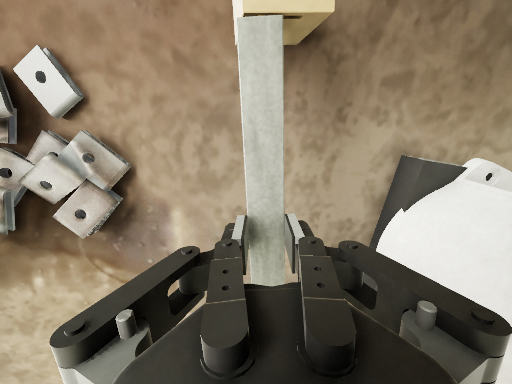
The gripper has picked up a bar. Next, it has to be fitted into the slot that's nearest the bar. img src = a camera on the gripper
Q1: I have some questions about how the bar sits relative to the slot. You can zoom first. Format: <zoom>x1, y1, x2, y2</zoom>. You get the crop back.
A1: <zoom>150, 0, 380, 230</zoom>
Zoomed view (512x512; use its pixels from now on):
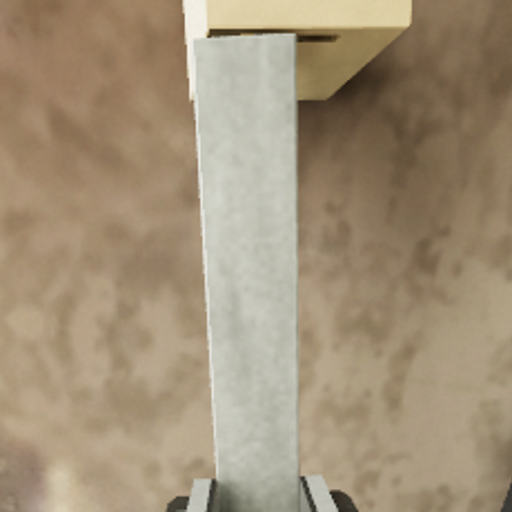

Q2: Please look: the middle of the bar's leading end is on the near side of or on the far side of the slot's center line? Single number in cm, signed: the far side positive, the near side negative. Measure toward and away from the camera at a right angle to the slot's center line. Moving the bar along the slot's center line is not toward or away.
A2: -0.75

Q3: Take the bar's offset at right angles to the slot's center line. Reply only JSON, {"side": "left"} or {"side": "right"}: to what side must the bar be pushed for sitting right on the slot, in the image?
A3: {"side": "right"}

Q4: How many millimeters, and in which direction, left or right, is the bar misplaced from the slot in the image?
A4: 10.8 mm, left

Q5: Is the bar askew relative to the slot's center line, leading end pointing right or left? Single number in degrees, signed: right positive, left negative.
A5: 0

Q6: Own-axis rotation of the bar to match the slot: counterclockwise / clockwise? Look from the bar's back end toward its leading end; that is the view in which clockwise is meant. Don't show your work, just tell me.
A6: Clockwise

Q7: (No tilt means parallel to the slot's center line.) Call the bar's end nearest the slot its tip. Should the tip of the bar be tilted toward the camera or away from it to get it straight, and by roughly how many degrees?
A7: Toward the camera, 2°

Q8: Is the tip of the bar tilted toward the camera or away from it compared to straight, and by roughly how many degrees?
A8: Away from the camera, 2°
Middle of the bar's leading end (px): (243, 38)
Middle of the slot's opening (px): (288, 38)
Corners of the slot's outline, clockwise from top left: (238, 35), (341, 34), (335, 41), (236, 42)
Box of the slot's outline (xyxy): [236, 34, 341, 42]
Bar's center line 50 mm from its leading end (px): (250, 261)
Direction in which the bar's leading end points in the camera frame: [-0.04, -0.95, -0.30]
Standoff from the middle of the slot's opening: 0.15 cm
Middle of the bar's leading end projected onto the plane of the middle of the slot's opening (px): (243, 30)
